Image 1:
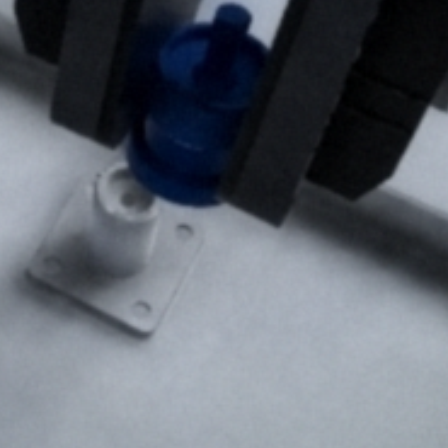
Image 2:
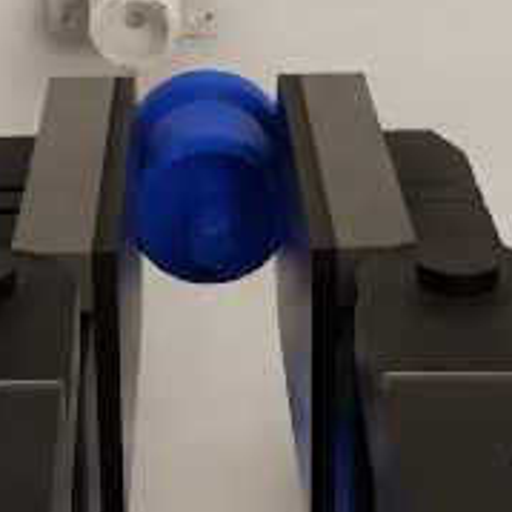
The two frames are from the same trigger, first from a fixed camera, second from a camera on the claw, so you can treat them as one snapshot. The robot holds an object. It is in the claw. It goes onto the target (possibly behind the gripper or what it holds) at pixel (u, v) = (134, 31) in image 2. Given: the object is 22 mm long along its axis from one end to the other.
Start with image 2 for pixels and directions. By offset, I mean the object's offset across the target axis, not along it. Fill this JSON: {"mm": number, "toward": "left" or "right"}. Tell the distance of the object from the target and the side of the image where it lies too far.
{"mm": 6.2, "toward": "right"}
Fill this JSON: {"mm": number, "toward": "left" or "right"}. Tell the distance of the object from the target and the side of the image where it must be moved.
{"mm": 6.2, "toward": "left"}
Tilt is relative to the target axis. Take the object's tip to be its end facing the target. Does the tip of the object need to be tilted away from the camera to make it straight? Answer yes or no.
no
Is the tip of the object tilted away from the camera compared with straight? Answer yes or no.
yes
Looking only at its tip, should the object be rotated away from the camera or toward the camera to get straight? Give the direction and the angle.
Toward the camera, 10°
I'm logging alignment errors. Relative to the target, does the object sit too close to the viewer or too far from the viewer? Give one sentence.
It sits too far from the viewer.
